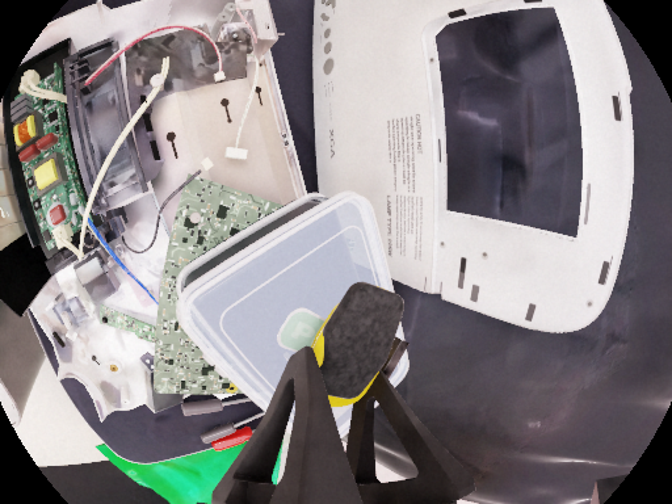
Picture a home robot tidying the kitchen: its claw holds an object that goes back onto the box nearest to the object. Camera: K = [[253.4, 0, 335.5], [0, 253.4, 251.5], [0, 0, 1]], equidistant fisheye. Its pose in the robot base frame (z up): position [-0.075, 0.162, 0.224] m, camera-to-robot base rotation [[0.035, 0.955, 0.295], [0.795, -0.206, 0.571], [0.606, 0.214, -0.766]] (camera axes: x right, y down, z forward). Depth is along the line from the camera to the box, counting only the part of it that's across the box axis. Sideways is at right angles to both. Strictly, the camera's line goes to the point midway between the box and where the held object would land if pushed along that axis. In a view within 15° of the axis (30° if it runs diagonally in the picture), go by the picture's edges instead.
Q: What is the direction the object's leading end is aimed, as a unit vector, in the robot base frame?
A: [0.16, 0.19, -0.97]
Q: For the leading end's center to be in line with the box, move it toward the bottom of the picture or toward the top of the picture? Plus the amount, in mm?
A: Down, 8.4 mm
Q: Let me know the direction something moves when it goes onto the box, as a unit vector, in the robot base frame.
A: [0.00, 0.00, -1.00]
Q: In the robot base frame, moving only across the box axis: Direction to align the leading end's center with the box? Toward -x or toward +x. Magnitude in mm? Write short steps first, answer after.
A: Move toward the bottom of the picture ≈ 8.4 mm, along [0.59, -0.81, 0.00]
Move away from the viewer ≈ 23.0 mm, along [0.81, 0.59, 0.00]
x: 8.4 × 0.59 + 23.0 × 0.81 = 23.6 mm
=> +x, 23.6 mm
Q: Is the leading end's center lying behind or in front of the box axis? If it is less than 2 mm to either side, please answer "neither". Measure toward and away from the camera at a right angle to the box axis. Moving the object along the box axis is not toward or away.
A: In front
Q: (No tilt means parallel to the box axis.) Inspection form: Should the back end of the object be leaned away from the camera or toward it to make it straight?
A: The back end should be leaned 14° away from the camera.
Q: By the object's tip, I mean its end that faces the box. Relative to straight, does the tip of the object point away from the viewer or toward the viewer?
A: away
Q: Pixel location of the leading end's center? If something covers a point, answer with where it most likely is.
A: (339, 340)
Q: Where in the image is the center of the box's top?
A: (341, 361)
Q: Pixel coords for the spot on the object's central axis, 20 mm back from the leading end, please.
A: (359, 357)
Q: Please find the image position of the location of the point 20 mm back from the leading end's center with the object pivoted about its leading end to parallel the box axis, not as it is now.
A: (366, 360)
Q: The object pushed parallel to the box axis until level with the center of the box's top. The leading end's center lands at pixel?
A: (330, 334)
